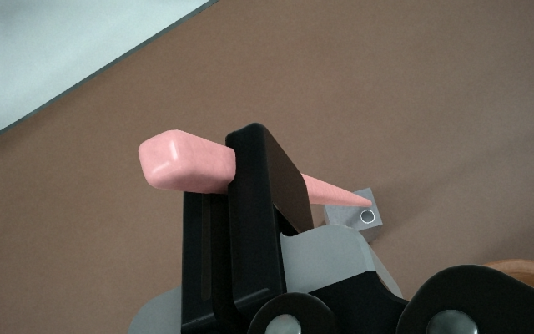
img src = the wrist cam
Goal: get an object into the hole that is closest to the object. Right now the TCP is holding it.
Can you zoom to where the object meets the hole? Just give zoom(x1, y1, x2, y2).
zoom(320, 150, 420, 250)
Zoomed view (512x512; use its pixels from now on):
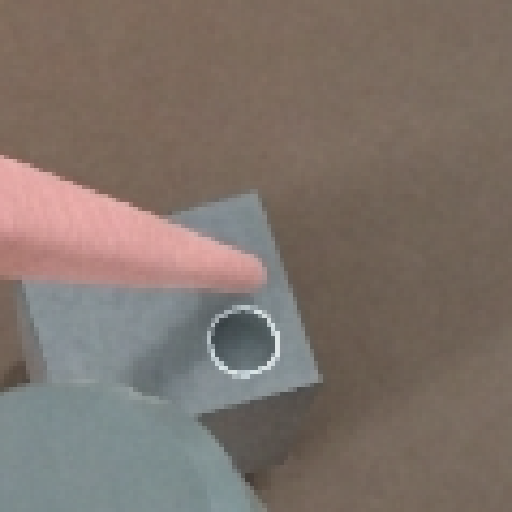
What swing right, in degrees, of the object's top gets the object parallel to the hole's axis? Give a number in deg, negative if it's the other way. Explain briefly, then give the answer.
Lower end at (250, 274)
50 mm back along its center line: (184, 259)
If it were straight, that would be at (284, 152)
The difference has a component of 105.0 px left
At about 10.57 px/mm, that's 105.0 / 10.57 = 9.9 mm
Its top leans asin(9.9 / 50) = 11° that way, so its lower end points right
Answer: +11
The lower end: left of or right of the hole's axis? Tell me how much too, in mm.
Right, 1.1 mm
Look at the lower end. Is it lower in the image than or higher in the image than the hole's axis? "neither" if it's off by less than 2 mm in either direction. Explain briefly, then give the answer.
Lower end at (250, 274), hole at (243, 341)
Gap along the axis ≈ 3.0 mm
Pushed straight in, it lands at (249, 280)
Its miss has a component of 60.6 px up in the image
Scale that way ≈ 8.41 px/mm
Offset = 60.6 / 8.41 = 7.2 mm
Answer: Higher
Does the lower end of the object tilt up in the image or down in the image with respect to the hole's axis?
Up
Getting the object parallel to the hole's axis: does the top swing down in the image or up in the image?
Up
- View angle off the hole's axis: 13 degrees
